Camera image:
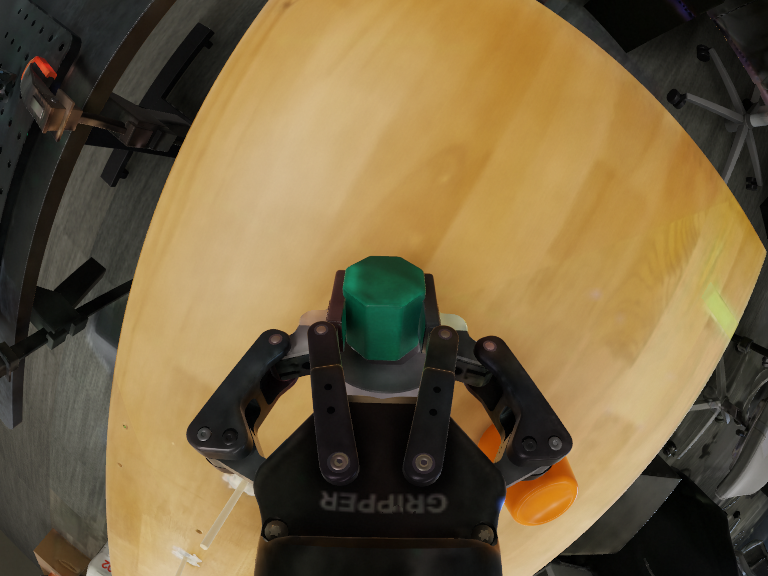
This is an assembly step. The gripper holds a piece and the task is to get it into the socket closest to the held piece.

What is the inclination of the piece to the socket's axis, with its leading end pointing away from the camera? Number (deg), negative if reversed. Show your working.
Leading end at (382, 333)
30 mm back along its center line: (384, 290)
If it were straight, that would be at (383, 290)
The difference has a component of 0.6 px nearer to the camera
At about 1.33 px/mm, that's 0.6 / 1.33 = 0.5 mm
Its tail end leans asin(0.5 / 30) = 1° that way, so its leading end points further from the camera
Answer: 1
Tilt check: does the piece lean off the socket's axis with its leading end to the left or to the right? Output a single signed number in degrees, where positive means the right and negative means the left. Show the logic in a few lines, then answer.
Leading end at (382, 333)
30 mm back along its center line: (384, 290)
If it were straight, that would be at (383, 290)
The difference has a component of 0.5 px to the right
At about 2.1 px/mm, that's 0.5 / 2.1 = 0.2 mm
Its tail end leans asin(0.2 / 30) = 0° that way
Answer: 0
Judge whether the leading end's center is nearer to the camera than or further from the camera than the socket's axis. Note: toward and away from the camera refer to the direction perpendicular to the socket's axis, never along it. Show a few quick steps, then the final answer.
Leading end at (382, 333), socket at (386, 336)
Gap along the axis ≈ 4.1 mm
Pushed straight in, it lands at (382, 338)
Its miss has a component of 1.9 px nearer to the camera
Scale that way ≈ 1.34 px/mm
Offset = 1.9 / 1.34 = 1.4 mm
Answer: nearer
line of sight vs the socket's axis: 43°
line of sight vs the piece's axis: 43°
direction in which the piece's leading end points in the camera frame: [-0.03, 0.77, 0.64]
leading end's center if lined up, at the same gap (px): (387, 331)
